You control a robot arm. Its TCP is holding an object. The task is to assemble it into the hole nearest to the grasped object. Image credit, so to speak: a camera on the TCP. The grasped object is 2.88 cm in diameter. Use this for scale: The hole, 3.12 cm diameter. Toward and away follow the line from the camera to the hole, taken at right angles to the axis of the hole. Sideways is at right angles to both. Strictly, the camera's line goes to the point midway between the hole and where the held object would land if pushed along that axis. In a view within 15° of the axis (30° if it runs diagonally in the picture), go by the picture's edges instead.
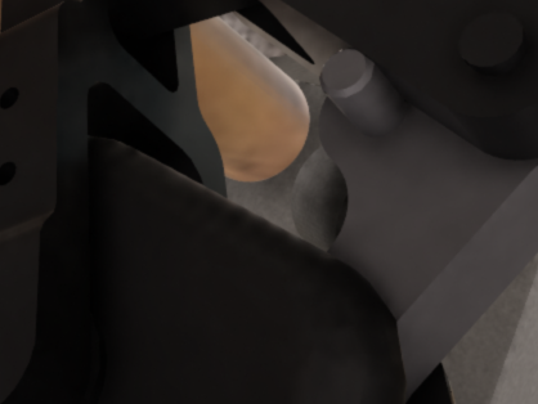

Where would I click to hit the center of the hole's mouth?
[347, 194]
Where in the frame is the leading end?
[256, 126]
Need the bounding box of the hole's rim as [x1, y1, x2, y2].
[290, 134, 406, 256]
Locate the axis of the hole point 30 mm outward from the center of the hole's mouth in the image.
[283, 150]
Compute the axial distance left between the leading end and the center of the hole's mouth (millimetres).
21.0 mm
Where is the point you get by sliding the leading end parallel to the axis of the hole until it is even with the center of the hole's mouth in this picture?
[299, 156]
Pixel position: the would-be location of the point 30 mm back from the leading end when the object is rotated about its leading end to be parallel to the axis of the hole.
[185, 77]
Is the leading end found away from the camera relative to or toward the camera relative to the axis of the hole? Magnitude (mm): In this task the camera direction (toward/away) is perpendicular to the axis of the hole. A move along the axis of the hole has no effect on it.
away, 18.0 mm
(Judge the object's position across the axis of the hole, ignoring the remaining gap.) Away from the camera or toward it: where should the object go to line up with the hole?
Toward it
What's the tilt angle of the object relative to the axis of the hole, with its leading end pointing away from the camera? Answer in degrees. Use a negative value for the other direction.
+10.2
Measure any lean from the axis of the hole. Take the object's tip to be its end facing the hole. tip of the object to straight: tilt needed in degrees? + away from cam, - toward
-10.2°
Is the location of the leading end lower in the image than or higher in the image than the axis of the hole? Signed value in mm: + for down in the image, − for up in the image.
-1.0
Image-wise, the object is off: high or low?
High
